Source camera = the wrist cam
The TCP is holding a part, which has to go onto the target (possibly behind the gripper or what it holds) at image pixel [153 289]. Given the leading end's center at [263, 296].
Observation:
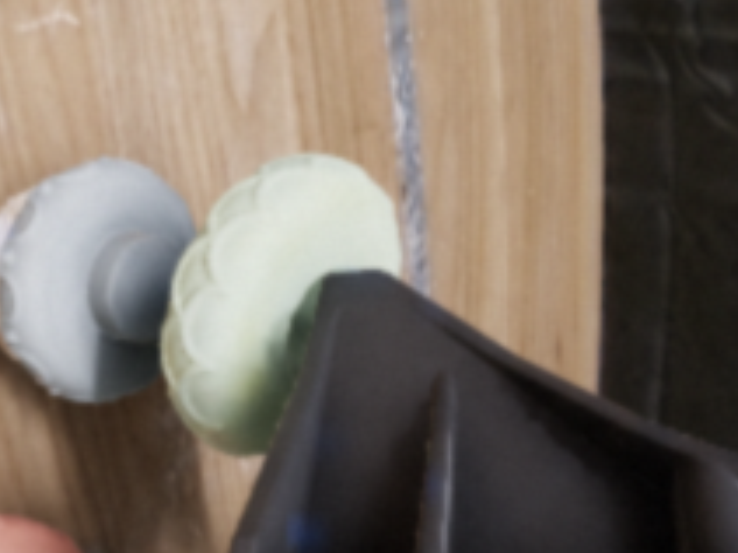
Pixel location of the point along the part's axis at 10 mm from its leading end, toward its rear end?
[298, 312]
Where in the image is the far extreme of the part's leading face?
[337, 309]
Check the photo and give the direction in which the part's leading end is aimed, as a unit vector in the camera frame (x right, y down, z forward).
[-0.76, -0.37, 0.54]
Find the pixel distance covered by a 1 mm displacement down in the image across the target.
4.2
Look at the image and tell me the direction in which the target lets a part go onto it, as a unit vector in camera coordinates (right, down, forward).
[-0.77, -0.17, 0.62]
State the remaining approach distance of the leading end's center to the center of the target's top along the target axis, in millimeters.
29.6 mm
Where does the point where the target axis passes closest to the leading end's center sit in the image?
[244, 306]
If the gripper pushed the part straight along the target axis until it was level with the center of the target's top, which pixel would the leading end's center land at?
[171, 281]
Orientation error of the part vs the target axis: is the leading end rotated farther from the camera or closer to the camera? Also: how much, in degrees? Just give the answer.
4 deg closer
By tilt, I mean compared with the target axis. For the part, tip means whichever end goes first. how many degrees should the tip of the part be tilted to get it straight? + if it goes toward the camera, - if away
-4°
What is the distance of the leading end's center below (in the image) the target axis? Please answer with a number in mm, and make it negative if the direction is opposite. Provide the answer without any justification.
-2.7
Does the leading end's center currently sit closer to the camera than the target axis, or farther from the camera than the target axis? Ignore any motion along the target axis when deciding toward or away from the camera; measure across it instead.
farther
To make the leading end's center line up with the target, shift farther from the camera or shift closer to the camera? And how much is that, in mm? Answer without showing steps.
5.4 mm closer
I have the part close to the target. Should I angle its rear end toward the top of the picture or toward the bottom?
Top
